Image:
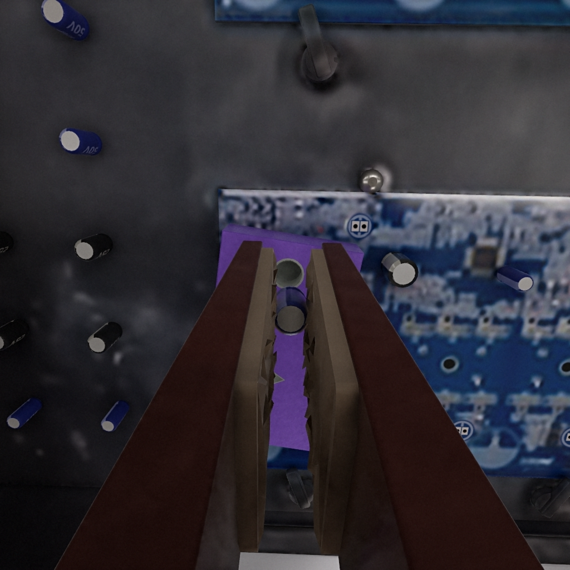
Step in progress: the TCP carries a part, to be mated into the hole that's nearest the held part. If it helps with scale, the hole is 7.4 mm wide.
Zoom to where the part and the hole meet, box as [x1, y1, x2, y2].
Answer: [220, 210, 330, 320]
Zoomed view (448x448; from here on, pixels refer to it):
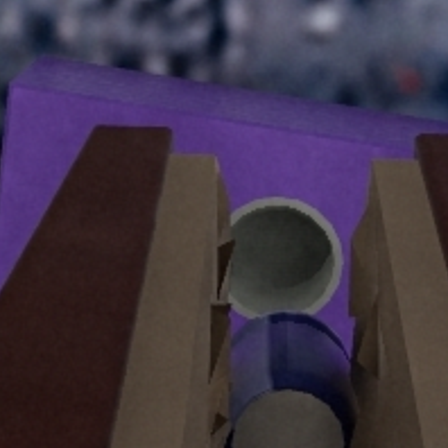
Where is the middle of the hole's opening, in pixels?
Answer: (276, 261)
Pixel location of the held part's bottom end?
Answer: (285, 370)
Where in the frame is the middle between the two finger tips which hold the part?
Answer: (286, 379)
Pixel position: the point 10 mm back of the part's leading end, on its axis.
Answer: (287, 436)
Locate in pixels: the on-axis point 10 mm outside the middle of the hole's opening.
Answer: (273, 306)
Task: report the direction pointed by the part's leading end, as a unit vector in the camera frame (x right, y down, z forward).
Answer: [0.00, -0.24, 0.97]
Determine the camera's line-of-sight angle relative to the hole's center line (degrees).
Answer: 15°
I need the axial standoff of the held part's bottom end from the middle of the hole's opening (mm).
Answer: 26.4 mm
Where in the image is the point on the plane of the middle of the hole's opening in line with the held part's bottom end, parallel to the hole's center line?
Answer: (290, 236)
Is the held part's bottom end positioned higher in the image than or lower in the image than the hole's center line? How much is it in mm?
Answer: Higher, 1.7 mm
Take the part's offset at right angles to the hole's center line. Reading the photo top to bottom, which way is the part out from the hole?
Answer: Toward the top
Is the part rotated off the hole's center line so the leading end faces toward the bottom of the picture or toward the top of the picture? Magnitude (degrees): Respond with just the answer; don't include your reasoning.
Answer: Down, 3°
